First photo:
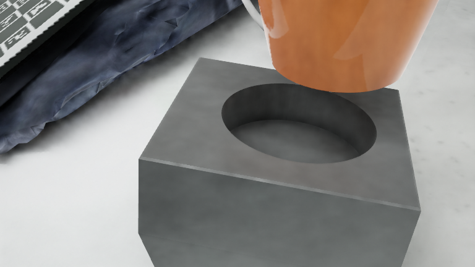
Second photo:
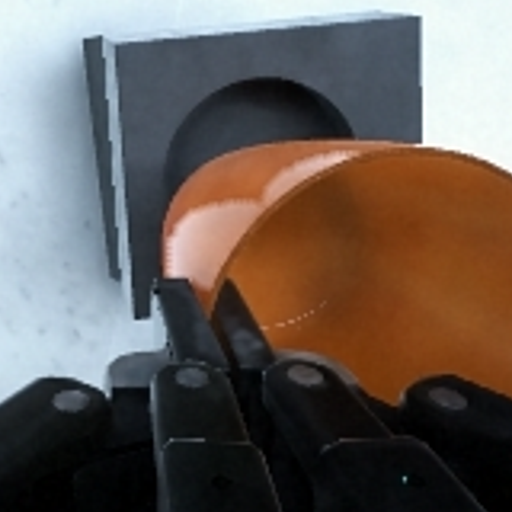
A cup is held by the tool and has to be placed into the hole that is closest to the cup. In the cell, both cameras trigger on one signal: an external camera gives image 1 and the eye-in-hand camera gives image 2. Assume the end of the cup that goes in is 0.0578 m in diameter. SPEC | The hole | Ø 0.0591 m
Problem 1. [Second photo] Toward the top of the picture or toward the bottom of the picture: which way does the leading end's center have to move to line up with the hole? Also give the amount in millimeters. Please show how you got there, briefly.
Leading end at (247, 235), hole at (262, 175)
Gap along the axis ≈ 19.7 mm
Pushed straight in, it lands at (229, 215)
Its miss has a component of 39.4 px toward the bottom of the picture
Scale that way ≈ 3.24 px/mm
Offset = 39.4 / 3.24 = 12.2 mm
So: 12.2 mm up
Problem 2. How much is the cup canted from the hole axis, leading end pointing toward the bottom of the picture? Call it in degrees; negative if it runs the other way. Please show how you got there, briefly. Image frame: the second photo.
Leading end at (247, 235)
50 mm back along its center line: (329, 299)
If it were straight, that would be at (309, 304)
The difference has a component of 4.9 px toward the top of the picture
At about 4.32 px/mm, that's 4.9 / 4.32 = 1.1 mm
Its tail end leans asin(1.1 / 50) = 1° that way, so its leading end points toward the bottom of the picture
So: +1
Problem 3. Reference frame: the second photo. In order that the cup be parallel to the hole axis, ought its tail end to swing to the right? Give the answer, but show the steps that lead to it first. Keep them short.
Leading end at (247, 235)
50 mm back along its center line: (329, 299)
If it were straight, that would be at (309, 304)
The difference has a component of 19.2 px to the right
At about 4.5 px/mm, that's 19.2 / 4.5 = 4.3 mm
Its tail end leans asin(4.3 / 50) = 5° that way, so its leading end points to the left
So: No
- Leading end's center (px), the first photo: (336, 64)
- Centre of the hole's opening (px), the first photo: (298, 118)
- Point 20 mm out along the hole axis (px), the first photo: (307, 71)
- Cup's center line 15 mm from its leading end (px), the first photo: (340, 26)
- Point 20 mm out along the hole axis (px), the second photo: (283, 192)
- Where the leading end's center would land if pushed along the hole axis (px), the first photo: (326, 109)
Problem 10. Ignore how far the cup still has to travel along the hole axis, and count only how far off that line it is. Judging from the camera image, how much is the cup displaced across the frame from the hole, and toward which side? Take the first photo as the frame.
9.8 mm toward the right
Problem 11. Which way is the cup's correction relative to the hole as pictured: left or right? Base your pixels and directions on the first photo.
Left
